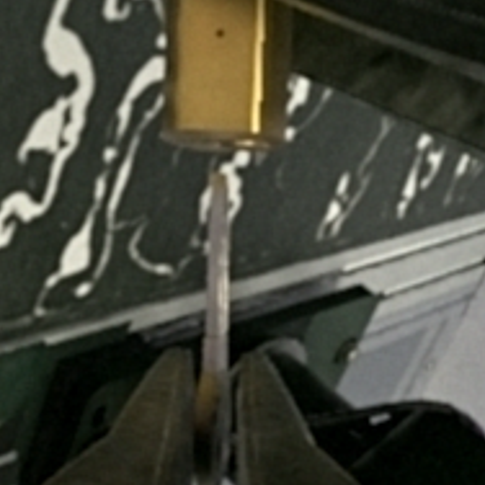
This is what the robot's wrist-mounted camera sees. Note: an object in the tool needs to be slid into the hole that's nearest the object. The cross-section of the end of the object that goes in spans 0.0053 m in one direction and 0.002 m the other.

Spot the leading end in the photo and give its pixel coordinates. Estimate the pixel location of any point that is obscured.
[220, 172]
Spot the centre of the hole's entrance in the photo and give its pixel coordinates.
[225, 144]
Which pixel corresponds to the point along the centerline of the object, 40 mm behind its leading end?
[211, 483]
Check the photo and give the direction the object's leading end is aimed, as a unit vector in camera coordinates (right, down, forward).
[0.03, -1.00, -0.06]
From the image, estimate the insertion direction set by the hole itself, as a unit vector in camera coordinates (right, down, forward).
[0.04, -0.99, -0.10]
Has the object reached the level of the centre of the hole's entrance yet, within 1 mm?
No
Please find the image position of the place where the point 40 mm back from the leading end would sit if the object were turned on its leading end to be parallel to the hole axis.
[208, 480]
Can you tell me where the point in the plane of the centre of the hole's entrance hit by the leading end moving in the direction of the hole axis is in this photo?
[221, 144]
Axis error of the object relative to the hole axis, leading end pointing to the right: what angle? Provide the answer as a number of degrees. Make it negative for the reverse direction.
-1
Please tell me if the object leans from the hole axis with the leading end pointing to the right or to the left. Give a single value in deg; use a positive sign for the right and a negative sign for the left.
-1
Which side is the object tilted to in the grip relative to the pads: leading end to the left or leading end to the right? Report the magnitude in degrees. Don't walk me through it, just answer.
Right, 1 degree
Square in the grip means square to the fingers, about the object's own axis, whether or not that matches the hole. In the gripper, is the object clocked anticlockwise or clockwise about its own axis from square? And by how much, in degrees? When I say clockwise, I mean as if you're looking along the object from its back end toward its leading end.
Hard to tell from this view: somewhere between 1 degree clockwise and 29 degrees anticlockwise. I'd look again from closer, or from another side.
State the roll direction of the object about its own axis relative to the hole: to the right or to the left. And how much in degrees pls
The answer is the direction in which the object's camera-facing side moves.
Can't tell exactly from this view: probably between 30 degrees left and 0 degrees. A closer look or another angle would help.
